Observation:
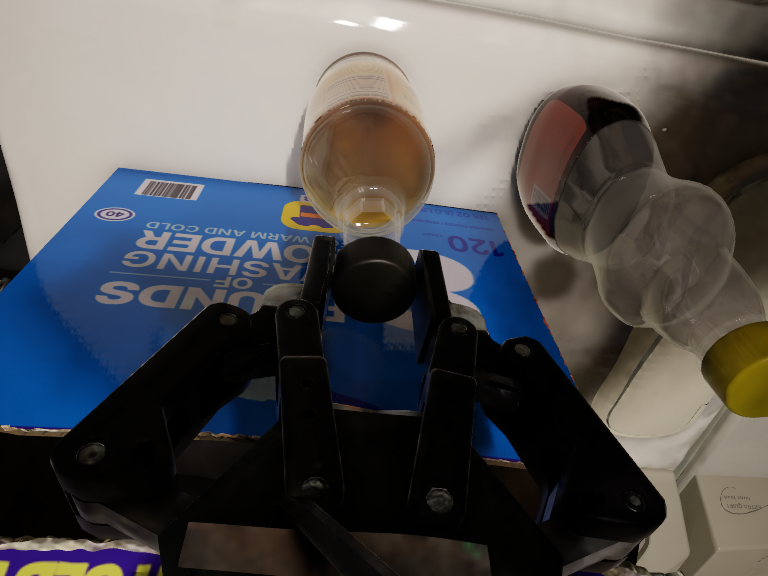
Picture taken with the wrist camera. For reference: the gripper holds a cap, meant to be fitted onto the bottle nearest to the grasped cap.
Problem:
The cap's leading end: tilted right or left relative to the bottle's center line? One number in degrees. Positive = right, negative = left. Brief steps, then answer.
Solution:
Leading end at (373, 270)
10 mm back along its center line: (374, 287)
If it were straight, that would be at (374, 286)
The difference has a component of 0.6 px left
At about 2.89 px/mm, that's 0.6 / 2.89 = 0.2 mm
Its tail end leans asin(0.2 / 10) = 1° that way, so its leading end points right
Final answer: 1

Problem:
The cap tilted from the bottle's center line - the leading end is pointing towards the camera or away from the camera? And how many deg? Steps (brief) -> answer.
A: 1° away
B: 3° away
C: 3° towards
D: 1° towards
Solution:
If it were straight, the cap would be seen about 33° from end-on
It's seen about 36° from end-on
Its tail end leans 36 - 33 = 3° away from the camera, so its leading end points towards the camera
Final answer: C

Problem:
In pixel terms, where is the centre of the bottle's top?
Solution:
(372, 234)

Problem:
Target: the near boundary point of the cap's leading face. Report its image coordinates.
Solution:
(371, 235)

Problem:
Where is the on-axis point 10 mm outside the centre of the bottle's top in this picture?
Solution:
(373, 247)

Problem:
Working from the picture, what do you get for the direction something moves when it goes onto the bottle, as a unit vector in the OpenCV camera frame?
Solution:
[-0.05, -0.57, 0.82]

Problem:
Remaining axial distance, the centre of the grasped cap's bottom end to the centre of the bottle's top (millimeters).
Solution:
26.4 mm

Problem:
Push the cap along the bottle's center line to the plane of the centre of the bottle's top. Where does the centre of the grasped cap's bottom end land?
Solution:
(371, 235)

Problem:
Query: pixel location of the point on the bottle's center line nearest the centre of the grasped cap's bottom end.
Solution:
(374, 270)
